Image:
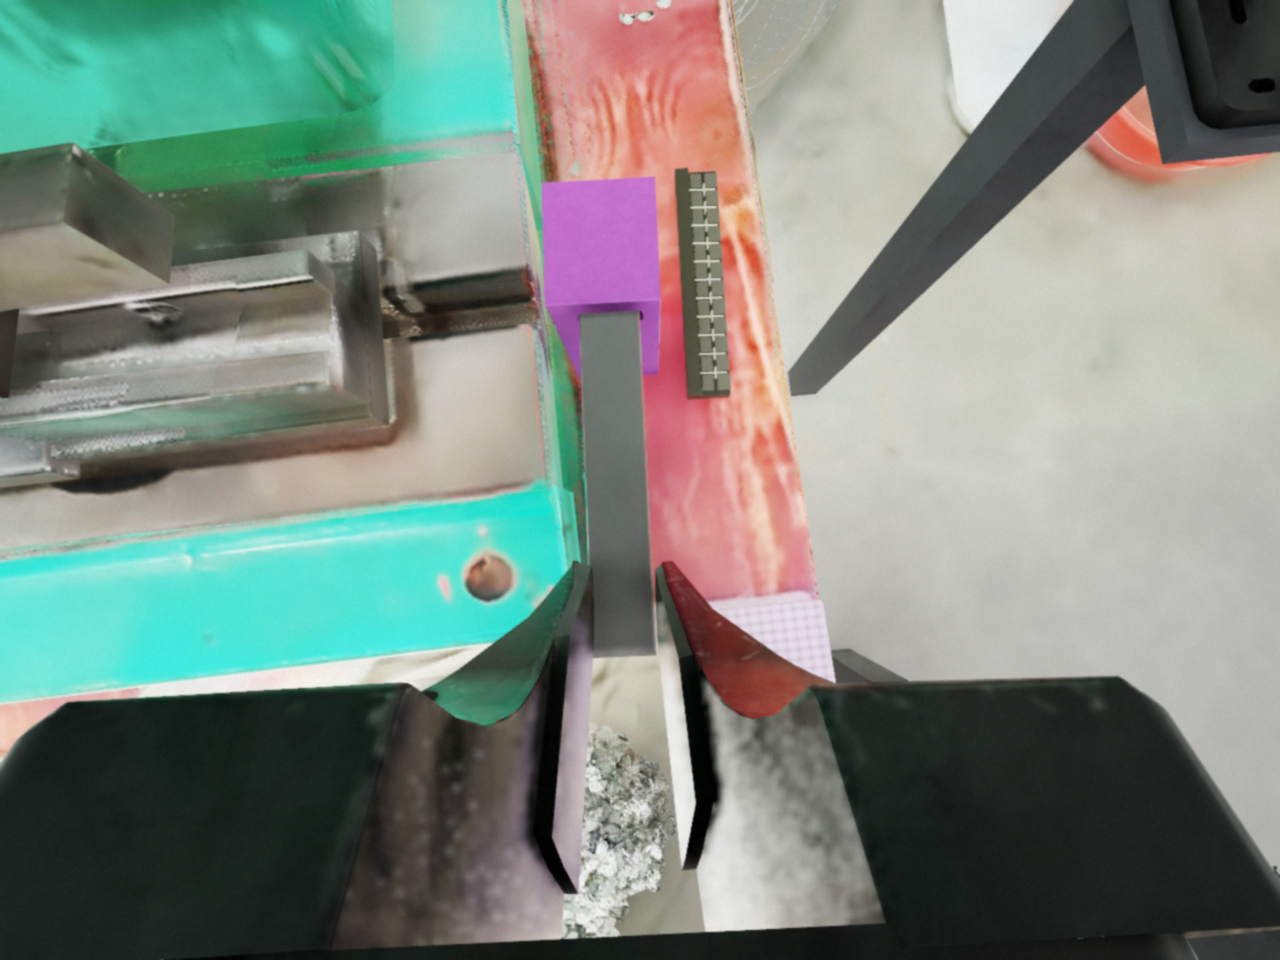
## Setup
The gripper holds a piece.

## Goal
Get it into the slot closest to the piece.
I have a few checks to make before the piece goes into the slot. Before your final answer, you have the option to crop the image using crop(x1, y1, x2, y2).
crop(410, 230, 760, 580)
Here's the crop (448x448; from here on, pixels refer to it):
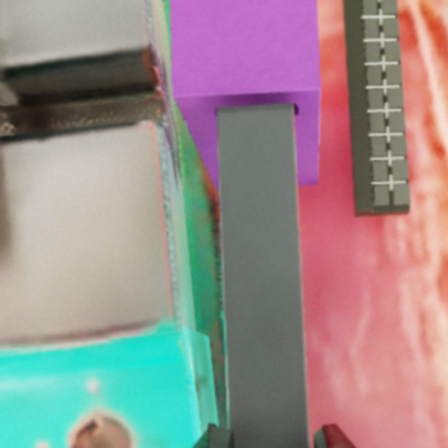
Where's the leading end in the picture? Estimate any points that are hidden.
[255, 106]
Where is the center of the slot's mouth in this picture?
[256, 111]
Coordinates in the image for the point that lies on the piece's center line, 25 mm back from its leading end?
[259, 216]
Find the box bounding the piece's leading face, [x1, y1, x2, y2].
[216, 100, 294, 112]
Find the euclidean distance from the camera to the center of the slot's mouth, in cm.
17.6 cm
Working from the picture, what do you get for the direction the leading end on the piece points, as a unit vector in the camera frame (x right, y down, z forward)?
[-0.05, -0.99, 0.13]
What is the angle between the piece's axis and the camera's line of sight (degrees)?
66
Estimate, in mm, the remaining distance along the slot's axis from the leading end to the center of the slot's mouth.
2.4 mm
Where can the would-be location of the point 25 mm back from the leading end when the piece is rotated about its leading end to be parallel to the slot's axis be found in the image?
[259, 217]
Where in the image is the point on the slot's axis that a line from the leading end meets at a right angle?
[257, 121]
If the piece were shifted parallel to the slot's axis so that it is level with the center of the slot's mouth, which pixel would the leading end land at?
[254, 95]
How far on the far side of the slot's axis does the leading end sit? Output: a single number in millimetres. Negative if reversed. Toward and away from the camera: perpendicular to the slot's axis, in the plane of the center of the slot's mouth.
-8.6
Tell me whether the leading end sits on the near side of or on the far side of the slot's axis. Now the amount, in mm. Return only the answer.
8.6 mm to the near side
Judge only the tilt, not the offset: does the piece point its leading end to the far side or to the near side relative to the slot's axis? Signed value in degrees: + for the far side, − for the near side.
1
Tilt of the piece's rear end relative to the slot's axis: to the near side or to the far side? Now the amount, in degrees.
1° to the near side
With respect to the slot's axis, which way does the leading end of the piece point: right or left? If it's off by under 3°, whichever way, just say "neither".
neither
